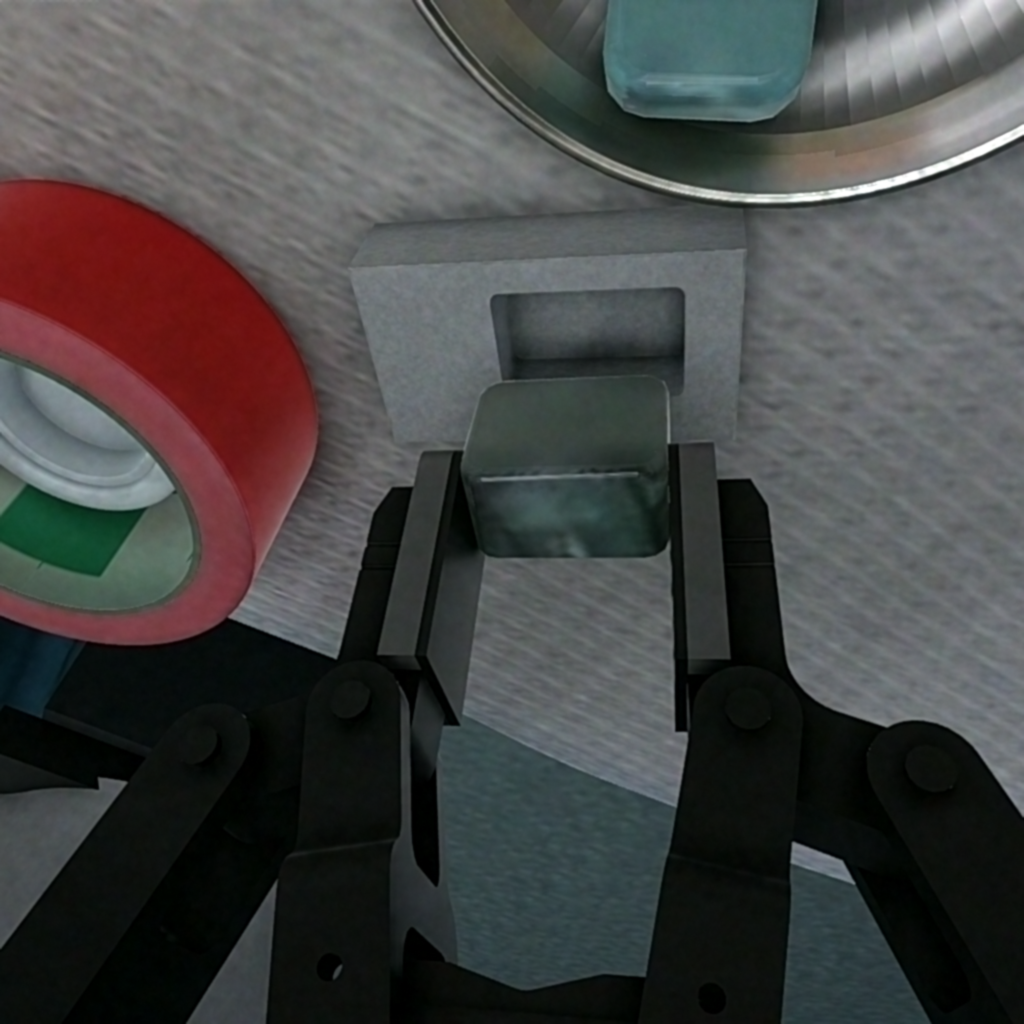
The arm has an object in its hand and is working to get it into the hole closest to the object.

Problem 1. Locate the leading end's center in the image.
(578, 419)

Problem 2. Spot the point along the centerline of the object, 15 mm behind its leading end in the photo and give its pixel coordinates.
(570, 475)

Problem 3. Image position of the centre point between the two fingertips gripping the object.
(569, 513)

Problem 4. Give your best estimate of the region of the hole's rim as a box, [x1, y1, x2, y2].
[488, 286, 685, 399]

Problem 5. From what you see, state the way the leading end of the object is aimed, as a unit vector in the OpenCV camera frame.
[0.14, -0.67, 0.73]

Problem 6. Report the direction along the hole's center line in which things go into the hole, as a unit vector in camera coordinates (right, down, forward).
[0.15, -0.68, 0.72]

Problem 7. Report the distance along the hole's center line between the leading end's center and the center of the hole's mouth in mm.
26.6 mm

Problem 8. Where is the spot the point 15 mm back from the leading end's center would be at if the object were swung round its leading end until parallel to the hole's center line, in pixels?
(569, 476)

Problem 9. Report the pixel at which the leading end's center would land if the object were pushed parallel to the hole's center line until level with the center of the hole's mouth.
(591, 337)

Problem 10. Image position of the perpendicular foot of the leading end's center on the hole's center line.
(575, 429)

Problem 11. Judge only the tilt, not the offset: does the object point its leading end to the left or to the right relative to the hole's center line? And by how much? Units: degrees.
left, 1°

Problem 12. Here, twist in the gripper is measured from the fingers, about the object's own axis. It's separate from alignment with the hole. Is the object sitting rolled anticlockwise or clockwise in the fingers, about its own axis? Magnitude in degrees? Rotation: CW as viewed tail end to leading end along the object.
anticlockwise, 1°

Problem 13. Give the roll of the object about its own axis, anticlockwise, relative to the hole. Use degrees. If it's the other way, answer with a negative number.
+1

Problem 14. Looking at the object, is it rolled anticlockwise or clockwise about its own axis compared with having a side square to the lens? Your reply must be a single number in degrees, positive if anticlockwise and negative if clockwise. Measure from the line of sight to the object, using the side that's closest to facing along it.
+12

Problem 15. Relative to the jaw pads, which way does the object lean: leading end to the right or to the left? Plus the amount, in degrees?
right, 1°

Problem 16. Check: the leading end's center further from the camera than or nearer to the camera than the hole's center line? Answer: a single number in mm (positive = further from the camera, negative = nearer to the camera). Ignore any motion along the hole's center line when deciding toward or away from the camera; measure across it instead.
-2.2

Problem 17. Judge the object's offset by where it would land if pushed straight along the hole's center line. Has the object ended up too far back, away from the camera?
No
